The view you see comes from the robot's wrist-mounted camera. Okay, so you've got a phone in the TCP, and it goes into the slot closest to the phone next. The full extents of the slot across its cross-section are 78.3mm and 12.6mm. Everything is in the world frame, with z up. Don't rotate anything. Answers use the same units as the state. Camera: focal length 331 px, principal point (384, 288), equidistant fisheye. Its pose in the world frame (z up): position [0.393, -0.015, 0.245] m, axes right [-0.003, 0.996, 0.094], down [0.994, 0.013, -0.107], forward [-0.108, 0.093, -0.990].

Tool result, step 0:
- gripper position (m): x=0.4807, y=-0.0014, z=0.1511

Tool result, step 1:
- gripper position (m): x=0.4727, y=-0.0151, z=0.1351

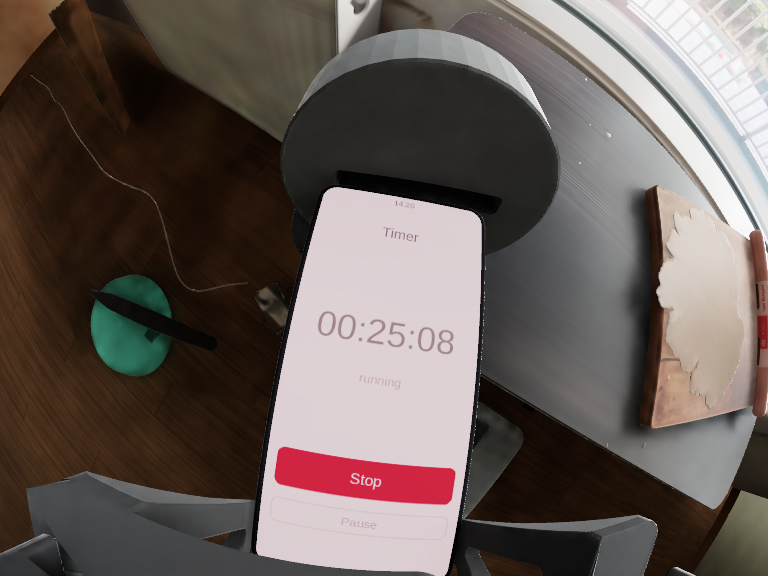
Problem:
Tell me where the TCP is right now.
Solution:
x=0.4727, y=-0.0151, z=0.1351
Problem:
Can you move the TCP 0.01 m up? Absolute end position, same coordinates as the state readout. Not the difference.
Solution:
x=0.4727, y=-0.0151, z=0.1451
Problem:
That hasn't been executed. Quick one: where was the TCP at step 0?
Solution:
x=0.4807, y=-0.0014, z=0.1511
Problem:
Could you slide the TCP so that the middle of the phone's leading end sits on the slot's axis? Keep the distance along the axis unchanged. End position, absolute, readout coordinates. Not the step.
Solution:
x=0.4726, y=-0.0087, z=0.1376
